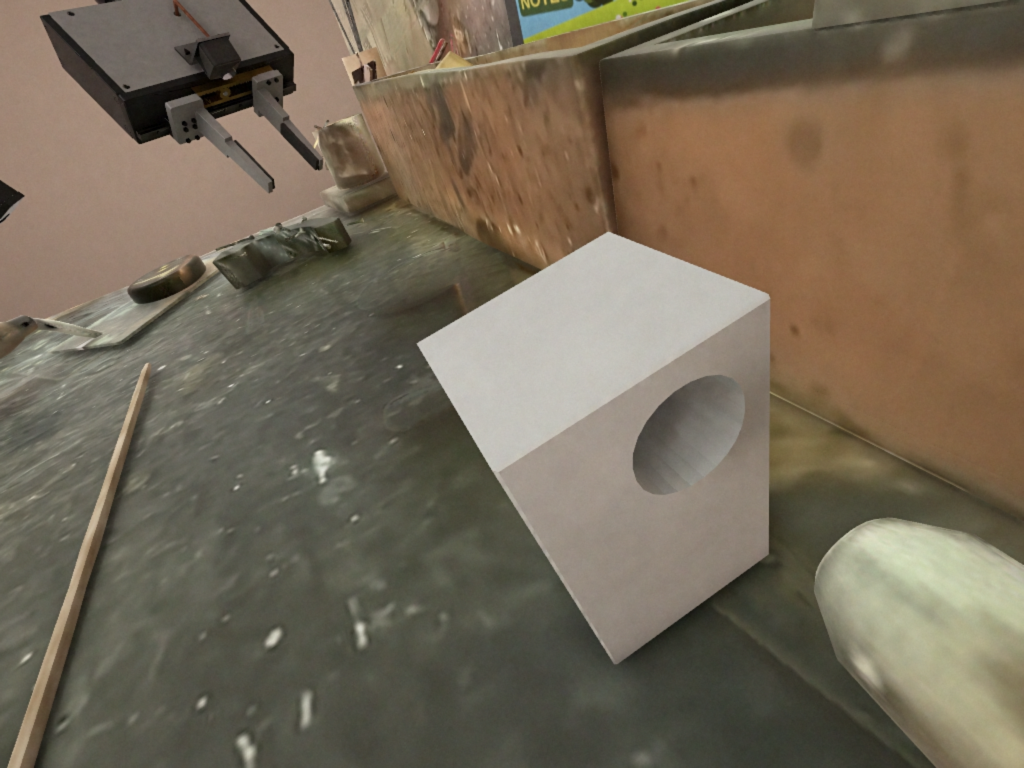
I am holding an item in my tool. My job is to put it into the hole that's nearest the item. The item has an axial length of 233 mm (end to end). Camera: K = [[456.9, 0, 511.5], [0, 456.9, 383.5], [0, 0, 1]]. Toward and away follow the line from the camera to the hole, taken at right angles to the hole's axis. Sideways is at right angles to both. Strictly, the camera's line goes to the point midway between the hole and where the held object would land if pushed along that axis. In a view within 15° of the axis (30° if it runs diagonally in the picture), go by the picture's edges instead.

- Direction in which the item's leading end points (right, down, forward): [-0.39, -0.50, 0.77]
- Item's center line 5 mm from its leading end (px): (892,590)
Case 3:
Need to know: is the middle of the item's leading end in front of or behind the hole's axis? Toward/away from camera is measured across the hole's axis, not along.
In front
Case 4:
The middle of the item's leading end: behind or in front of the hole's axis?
In front
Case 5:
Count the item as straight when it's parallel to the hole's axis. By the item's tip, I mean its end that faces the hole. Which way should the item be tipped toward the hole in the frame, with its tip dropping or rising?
dropping
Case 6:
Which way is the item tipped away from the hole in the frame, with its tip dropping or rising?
rising
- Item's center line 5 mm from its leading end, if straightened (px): (893,589)
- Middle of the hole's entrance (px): (690,438)
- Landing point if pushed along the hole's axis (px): (686,426)
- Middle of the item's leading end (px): (846,553)
